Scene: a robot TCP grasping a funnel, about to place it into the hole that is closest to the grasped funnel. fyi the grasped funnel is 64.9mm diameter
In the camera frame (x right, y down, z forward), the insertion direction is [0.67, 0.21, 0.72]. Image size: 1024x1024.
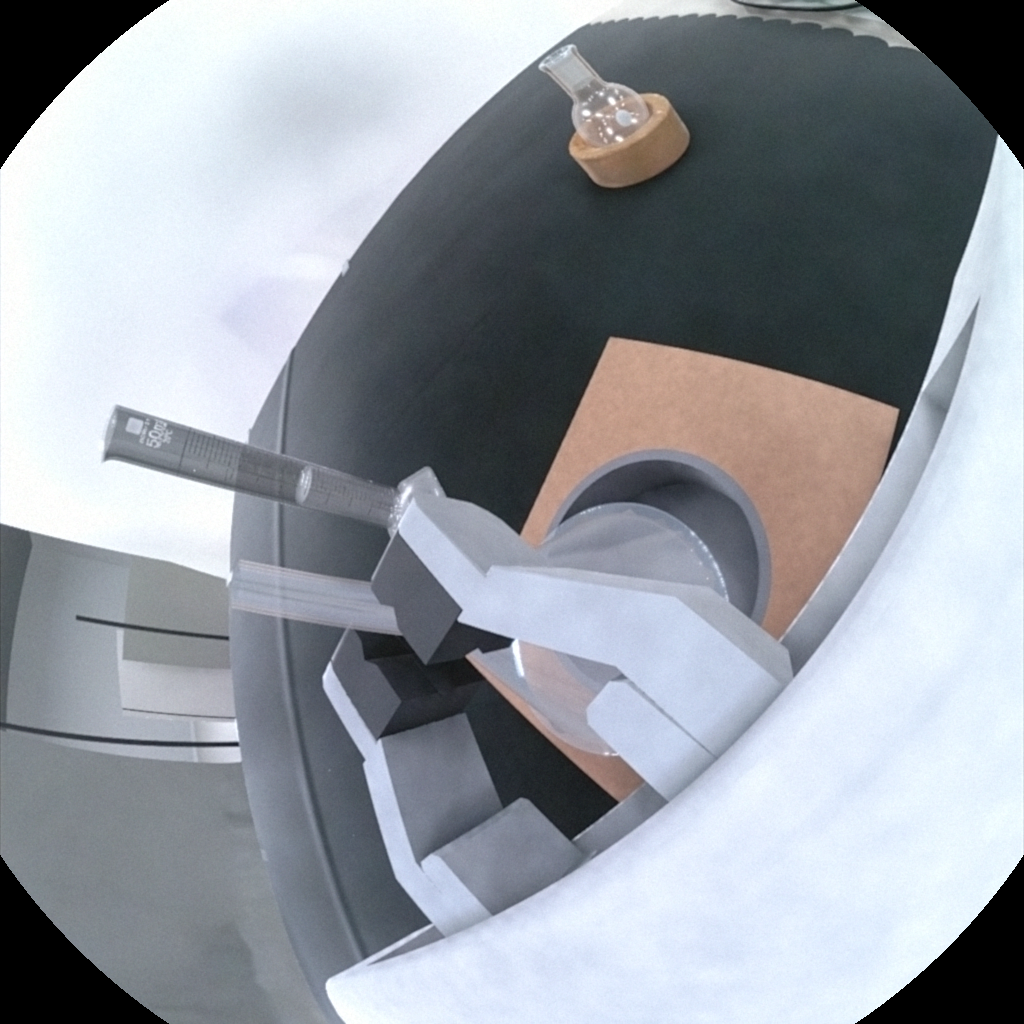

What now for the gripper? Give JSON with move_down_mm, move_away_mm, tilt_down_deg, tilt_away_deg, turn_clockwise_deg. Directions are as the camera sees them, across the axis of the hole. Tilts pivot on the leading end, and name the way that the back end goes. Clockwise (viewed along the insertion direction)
{"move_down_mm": -15.1, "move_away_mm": 1.0, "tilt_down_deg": 2, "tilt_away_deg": -2, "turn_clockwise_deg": 0}
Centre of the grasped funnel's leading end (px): (605, 628)
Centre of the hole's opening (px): (639, 575)
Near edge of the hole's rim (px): (759, 578)
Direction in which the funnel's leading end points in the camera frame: [0.68, 0.24, 0.69]
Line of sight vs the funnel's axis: 31°
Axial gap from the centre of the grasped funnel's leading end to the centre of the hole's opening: 20 mm
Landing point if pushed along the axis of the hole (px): (638, 627)
